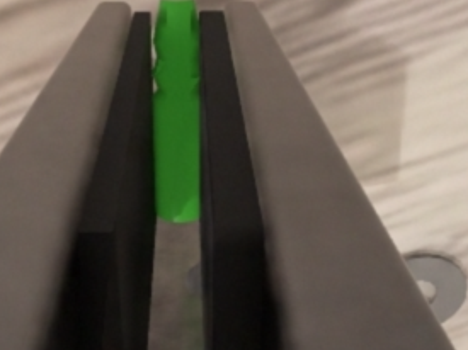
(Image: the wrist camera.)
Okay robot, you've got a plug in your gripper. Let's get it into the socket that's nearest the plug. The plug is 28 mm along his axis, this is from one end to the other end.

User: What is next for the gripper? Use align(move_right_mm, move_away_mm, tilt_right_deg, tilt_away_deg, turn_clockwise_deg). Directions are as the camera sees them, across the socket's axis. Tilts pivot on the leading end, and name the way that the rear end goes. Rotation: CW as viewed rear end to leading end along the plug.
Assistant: align(4.3, -5.6, -5, -9, 0)

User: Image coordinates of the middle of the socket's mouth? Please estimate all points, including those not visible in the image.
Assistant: (219, 279)

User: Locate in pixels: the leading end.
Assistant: (180, 211)

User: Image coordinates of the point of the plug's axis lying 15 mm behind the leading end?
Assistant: (178, 103)

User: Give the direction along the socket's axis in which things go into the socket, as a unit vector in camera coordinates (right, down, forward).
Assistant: [0.07, 0.84, 0.54]

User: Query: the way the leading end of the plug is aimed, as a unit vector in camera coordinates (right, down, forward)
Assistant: [0.00, 0.91, 0.41]

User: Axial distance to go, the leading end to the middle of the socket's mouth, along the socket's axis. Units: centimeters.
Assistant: 0.8 cm

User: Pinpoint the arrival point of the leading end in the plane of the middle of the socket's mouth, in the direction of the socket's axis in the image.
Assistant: (185, 255)

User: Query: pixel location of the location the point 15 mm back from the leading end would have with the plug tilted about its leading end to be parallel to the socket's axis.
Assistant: (169, 111)
